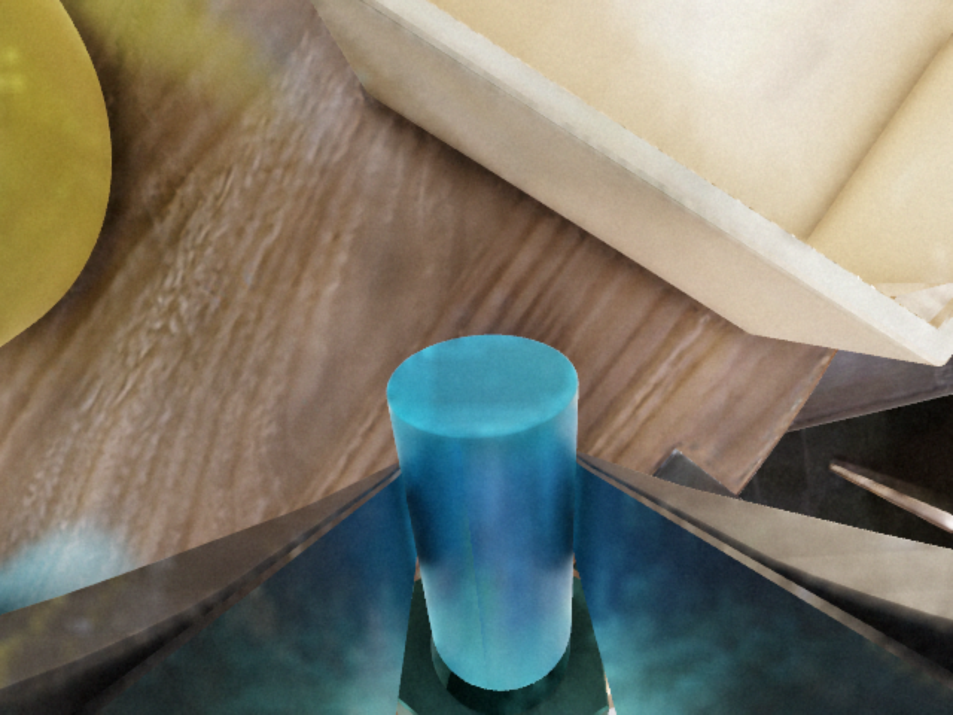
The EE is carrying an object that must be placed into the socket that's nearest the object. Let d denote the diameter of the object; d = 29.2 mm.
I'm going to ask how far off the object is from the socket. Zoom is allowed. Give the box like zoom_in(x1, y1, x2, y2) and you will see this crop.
zoom_in(290, 255, 750, 715)
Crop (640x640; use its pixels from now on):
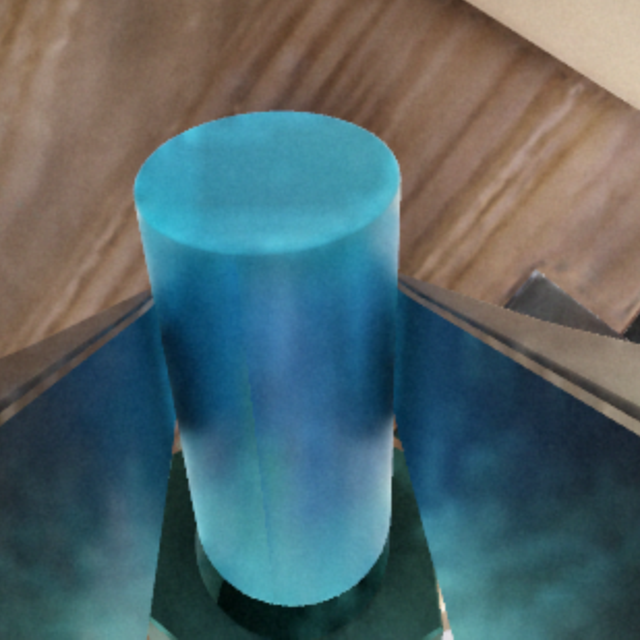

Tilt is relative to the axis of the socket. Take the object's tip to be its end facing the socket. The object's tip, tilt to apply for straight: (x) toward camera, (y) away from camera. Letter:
y

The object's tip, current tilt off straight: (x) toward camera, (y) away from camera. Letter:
x

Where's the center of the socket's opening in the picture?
(291, 529)

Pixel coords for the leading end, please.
(292, 504)

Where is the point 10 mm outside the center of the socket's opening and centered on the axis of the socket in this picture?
(287, 494)

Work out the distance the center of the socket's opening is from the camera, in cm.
12.3 cm

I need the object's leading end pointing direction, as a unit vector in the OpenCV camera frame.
[0.07, 0.88, 0.48]

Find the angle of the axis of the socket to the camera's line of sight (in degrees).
28°

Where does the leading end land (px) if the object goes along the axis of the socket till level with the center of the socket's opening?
(295, 528)

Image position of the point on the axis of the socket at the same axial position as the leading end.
(288, 506)
